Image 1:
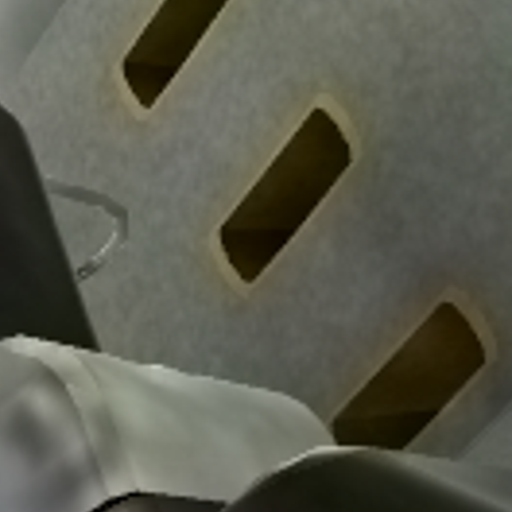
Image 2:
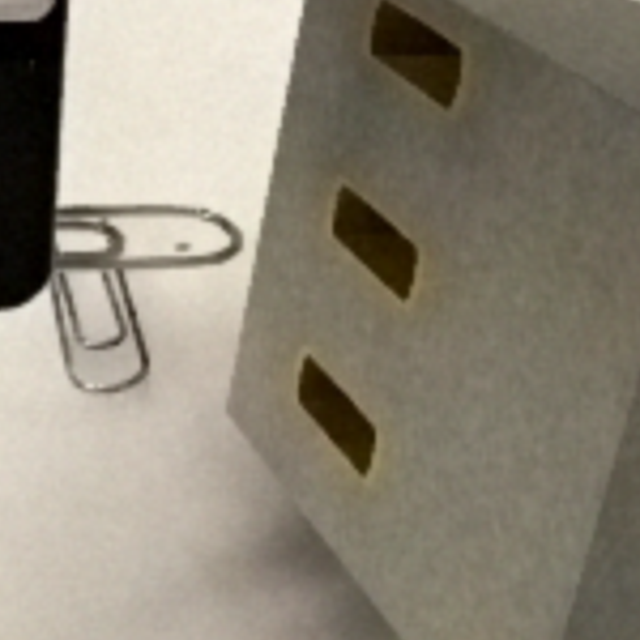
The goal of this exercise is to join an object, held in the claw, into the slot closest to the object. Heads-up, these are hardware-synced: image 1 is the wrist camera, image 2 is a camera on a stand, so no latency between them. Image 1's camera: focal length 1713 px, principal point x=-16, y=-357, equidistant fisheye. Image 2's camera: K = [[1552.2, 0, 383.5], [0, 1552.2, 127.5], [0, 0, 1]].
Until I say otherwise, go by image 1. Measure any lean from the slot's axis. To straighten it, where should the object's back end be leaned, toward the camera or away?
It should be leaned away from the camera.
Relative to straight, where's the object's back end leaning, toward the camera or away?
It's leaning toward the camera.
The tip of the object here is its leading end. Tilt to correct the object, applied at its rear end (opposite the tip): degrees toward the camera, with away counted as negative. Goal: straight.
-6°
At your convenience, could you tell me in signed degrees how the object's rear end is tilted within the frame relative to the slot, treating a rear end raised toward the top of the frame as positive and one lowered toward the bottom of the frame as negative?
+10°
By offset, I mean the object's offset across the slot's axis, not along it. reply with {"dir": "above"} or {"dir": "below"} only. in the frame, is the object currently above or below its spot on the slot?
{"dir": "below"}
